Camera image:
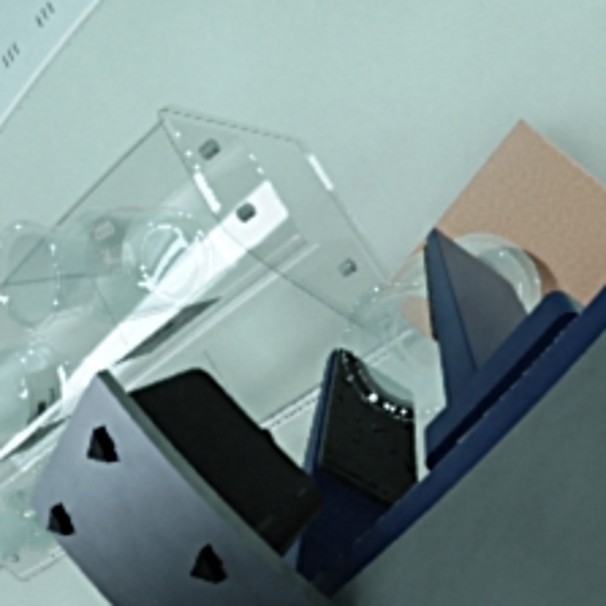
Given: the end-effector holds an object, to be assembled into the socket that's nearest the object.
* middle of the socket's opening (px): [506, 301]

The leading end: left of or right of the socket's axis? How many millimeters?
6.7 mm left

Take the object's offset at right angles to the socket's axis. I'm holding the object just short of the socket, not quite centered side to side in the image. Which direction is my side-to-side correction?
Rightward.
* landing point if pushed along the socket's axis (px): [490, 284]

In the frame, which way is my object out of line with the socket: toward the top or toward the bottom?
top

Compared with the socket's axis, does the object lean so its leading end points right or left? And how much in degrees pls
5° right
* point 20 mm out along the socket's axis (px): [501, 309]
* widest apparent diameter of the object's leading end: 115 px
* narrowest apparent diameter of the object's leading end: 110 px
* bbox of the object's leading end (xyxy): [428, 232, 541, 345]
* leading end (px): [484, 290]

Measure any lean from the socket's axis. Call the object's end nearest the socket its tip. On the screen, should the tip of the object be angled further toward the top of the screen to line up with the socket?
No

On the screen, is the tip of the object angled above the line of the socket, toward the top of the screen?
Yes
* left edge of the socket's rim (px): [451, 300]
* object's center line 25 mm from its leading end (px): [468, 303]
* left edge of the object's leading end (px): [428, 288]
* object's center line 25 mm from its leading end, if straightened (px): [475, 300]
